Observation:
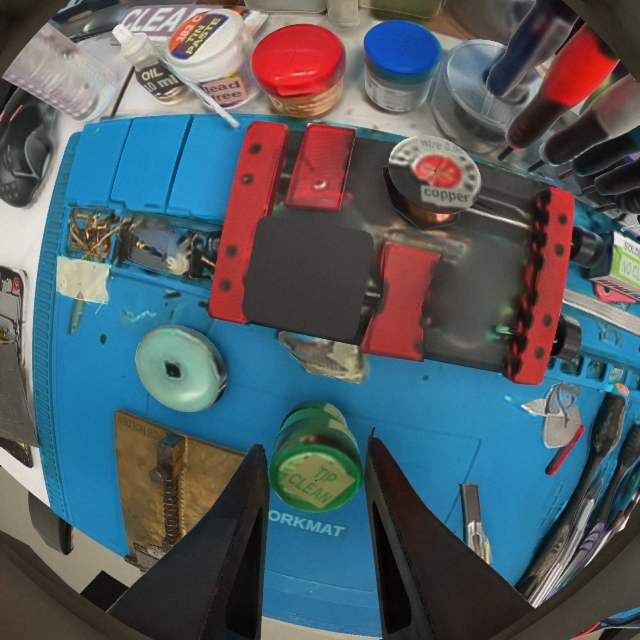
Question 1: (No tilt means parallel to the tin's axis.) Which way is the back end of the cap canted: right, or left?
It's canted right.
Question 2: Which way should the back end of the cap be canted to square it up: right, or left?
It should be canted left.
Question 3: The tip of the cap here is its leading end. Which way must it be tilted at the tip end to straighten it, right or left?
right
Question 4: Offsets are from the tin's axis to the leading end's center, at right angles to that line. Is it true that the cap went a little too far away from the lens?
No
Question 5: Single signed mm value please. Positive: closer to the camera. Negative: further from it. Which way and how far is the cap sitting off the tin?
3.1
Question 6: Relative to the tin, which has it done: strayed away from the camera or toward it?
toward
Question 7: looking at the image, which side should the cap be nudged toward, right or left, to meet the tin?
left
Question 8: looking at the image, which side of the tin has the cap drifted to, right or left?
right
